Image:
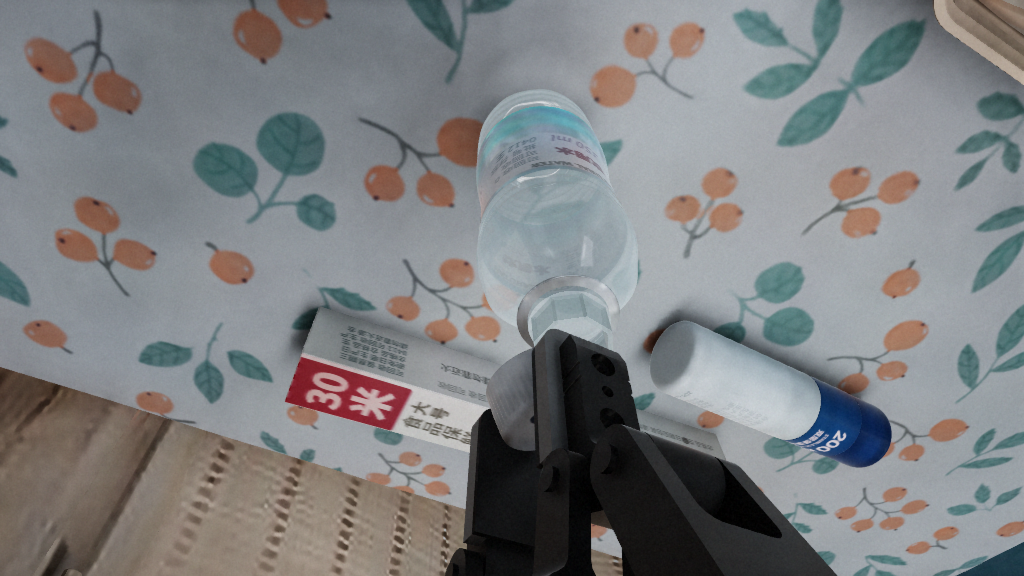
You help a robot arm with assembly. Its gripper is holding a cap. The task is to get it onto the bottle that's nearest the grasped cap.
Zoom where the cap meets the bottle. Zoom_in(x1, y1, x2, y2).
zoom_in(420, 210, 660, 450)
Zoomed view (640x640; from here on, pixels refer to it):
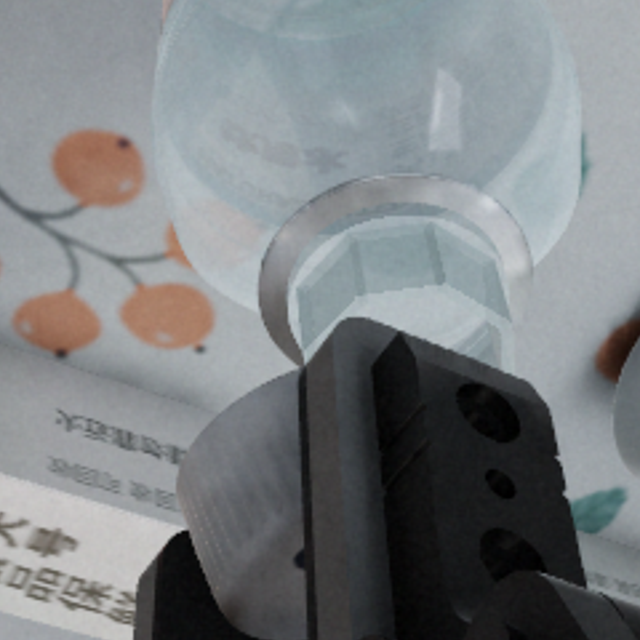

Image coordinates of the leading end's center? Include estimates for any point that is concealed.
[308, 448]

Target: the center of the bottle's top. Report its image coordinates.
[410, 370]

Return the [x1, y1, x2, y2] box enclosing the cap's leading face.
[174, 353, 436, 534]

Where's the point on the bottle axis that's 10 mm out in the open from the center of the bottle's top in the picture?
[422, 434]

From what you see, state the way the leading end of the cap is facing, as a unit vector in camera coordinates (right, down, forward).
[-0.34, -0.68, 0.65]

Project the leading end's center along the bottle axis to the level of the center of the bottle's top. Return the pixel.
[302, 387]

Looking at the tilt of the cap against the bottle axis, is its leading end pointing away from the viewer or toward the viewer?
Toward

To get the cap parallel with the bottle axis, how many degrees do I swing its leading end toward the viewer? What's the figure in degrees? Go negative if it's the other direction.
-13

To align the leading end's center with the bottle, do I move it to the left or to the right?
Right

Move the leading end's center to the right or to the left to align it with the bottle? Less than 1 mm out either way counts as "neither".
Right

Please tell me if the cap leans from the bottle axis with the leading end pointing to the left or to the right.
Left

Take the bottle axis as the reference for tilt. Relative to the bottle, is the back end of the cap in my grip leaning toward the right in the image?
Yes
